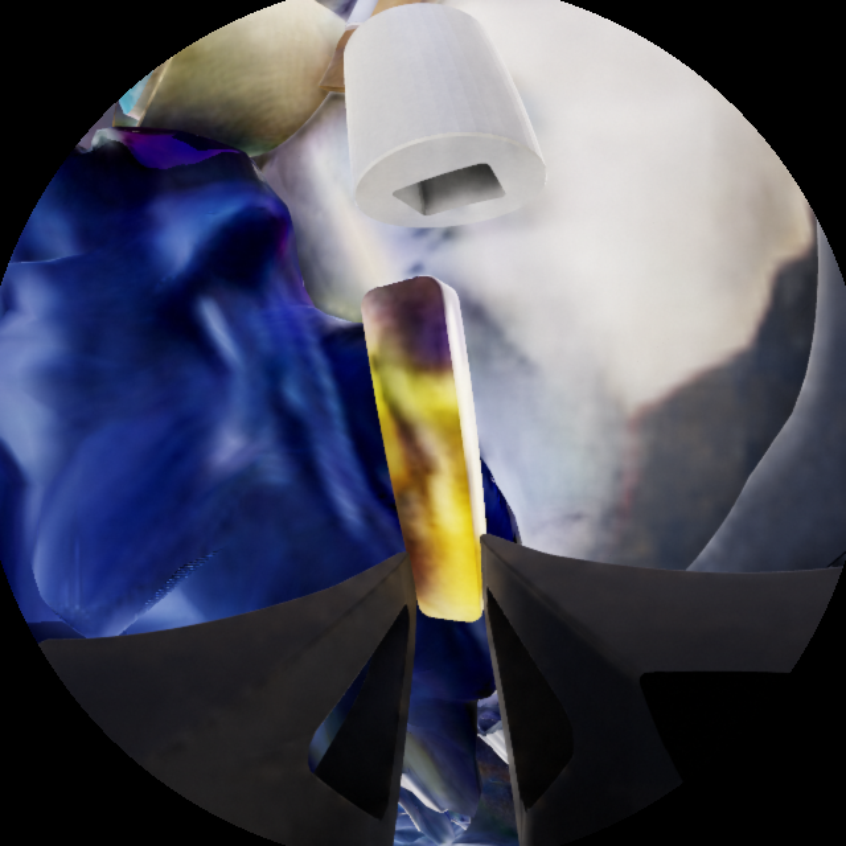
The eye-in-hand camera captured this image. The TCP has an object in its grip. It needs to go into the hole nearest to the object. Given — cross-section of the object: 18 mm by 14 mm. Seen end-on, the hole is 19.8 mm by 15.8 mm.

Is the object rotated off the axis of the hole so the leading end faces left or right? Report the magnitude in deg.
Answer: 1.2° left
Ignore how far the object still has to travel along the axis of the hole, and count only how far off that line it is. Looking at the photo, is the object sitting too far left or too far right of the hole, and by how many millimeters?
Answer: Too far left, 11.8 mm
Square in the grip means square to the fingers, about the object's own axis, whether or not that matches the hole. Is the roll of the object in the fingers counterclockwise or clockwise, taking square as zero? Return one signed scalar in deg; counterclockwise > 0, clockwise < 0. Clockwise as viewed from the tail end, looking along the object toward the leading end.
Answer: +17.5
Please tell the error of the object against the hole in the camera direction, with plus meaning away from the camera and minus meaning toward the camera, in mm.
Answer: +6.6 mm
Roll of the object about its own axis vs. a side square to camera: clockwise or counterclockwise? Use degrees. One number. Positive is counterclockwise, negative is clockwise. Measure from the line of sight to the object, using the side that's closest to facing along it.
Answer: +20.9
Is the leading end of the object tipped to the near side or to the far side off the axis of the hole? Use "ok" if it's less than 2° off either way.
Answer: ok
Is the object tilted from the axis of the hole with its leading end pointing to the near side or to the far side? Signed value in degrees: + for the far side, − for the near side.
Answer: +1.2
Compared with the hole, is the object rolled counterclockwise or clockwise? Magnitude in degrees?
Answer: 6.9° clockwise
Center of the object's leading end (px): (408, 285)
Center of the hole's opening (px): (451, 192)
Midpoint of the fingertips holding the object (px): (446, 565)
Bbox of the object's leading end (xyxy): [359, 270, 453, 298]
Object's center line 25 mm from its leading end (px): (426, 399)
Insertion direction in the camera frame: [-0.13, -0.96, -0.23]
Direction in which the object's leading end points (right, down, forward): [-0.15, -0.97, -0.21]
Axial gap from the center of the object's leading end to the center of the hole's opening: 18.0 mm
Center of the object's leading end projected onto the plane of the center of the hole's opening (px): (398, 212)
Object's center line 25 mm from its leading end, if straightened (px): (424, 398)
